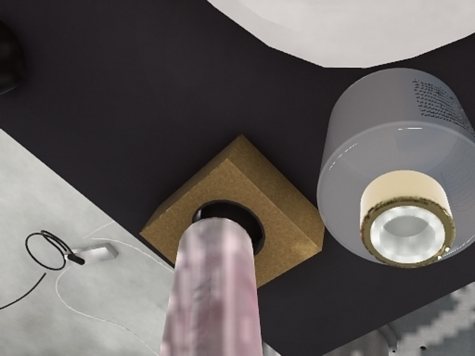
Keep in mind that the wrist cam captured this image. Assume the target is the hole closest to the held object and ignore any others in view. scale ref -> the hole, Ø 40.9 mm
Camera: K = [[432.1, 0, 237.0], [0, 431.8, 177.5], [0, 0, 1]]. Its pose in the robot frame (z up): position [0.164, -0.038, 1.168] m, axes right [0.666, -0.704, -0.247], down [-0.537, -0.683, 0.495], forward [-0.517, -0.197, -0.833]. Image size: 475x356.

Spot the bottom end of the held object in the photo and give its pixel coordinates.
x=215, y=249
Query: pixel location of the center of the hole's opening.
x=227, y=231
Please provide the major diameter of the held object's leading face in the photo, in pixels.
73 px
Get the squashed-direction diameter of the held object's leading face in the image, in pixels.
62 px
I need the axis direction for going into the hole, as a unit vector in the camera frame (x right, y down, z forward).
[0.25, -0.50, 0.83]
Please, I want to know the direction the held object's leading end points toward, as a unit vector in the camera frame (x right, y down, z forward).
[-0.02, -0.40, 0.92]
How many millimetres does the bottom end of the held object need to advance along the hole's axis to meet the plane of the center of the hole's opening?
17.4 mm
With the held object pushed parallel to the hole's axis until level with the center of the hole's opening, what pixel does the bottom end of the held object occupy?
x=224, y=230
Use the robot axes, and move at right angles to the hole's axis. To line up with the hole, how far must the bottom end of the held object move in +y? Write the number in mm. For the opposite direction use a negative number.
-1.8
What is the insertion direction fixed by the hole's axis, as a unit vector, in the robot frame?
[0.00, 0.00, -1.00]
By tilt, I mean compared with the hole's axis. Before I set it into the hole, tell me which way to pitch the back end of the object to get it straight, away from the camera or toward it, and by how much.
Away from the camera by 12°
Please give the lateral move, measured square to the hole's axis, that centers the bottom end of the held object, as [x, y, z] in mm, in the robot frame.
[1.1, -1.8, 0.0]
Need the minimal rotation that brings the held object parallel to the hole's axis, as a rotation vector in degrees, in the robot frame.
[-6, -16, 0]
